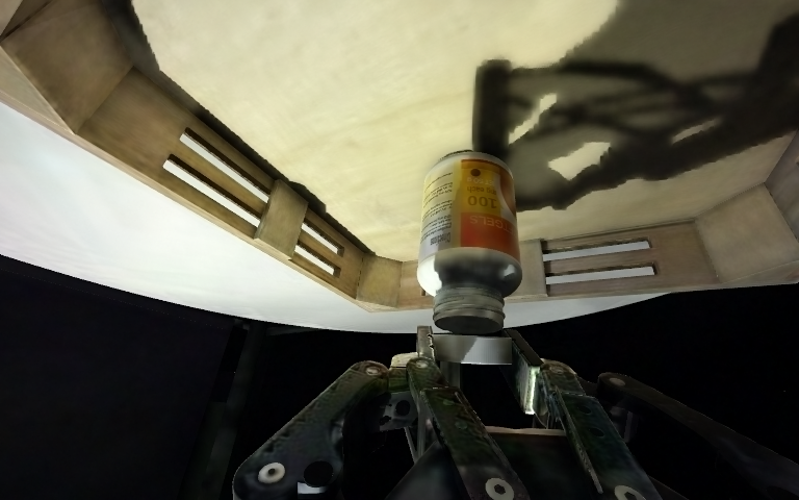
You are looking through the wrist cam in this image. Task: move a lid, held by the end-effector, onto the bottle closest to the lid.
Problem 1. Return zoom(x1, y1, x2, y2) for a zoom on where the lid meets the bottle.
zoom(420, 270, 540, 390)
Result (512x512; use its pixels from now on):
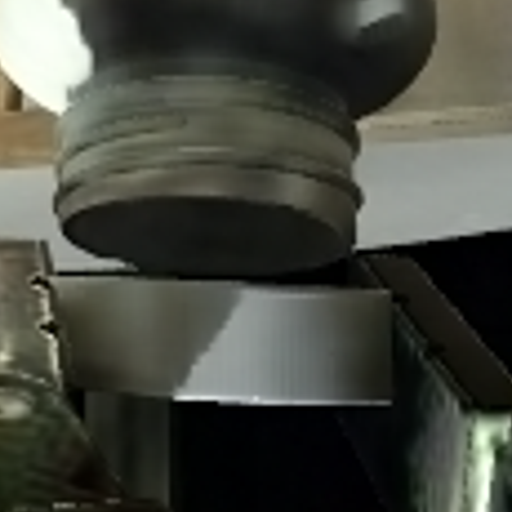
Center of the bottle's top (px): (204, 239)
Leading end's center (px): (207, 283)
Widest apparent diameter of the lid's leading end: 357 px
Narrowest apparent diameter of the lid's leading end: 5 px
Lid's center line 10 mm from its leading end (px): (208, 375)
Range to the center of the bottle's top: 16.8 cm
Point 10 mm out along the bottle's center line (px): (205, 324)
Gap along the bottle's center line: 6 mm
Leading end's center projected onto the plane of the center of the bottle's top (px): (207, 231)
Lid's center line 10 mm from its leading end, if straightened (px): (208, 373)
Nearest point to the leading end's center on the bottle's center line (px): (205, 290)

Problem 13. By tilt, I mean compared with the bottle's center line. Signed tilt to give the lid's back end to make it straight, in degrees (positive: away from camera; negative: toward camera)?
-13°

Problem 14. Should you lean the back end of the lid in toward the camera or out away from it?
toward

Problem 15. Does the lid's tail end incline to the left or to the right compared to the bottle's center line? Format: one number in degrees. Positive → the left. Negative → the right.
0

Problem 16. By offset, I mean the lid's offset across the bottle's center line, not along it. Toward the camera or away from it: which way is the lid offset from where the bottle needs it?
Toward

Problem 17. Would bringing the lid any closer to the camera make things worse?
Yes
